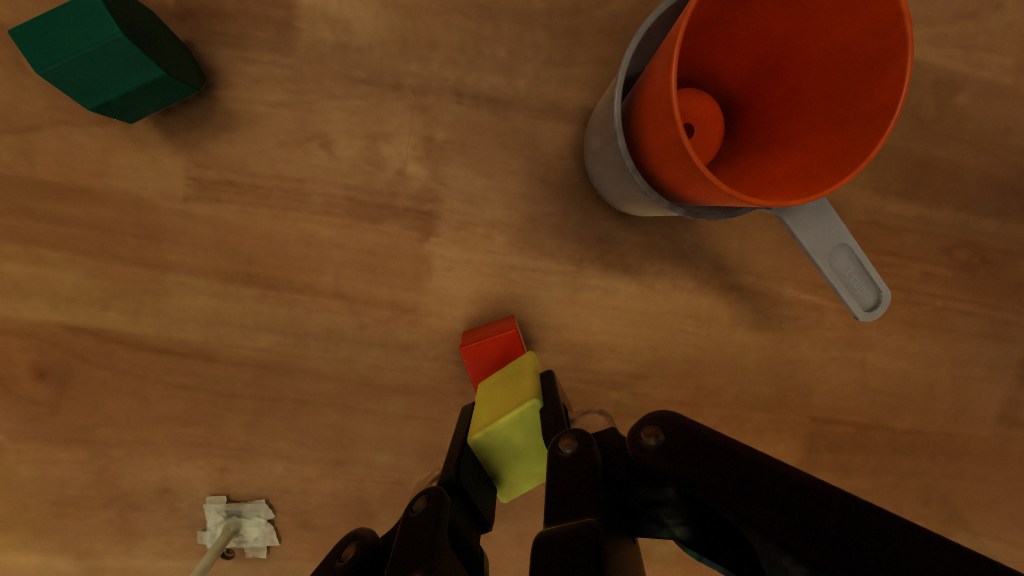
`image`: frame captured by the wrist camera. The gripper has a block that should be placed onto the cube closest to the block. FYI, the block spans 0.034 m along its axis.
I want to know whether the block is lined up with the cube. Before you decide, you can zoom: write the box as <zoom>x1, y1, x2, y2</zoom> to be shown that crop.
<zoom>380, 260, 620, 500</zoom>
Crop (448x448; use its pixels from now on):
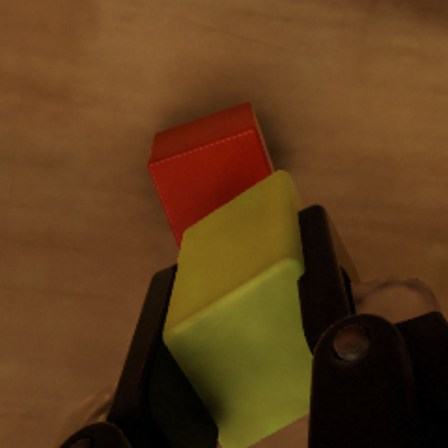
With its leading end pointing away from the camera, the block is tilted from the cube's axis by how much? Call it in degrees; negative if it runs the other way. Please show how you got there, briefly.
If it were straight, the block would be seen about 29° from end-on
It's seen about 33° from end-on
Its rear end leans 33 - 29 = 4° away from the camera, so its leading end points towards the camera
=> -4
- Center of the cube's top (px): [219, 196]
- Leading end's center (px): [259, 248]
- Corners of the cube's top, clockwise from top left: [144, 165], [255, 125], [291, 227], [184, 265]
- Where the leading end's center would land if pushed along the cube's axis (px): [248, 193]
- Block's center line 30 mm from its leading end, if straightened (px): [275, 332]
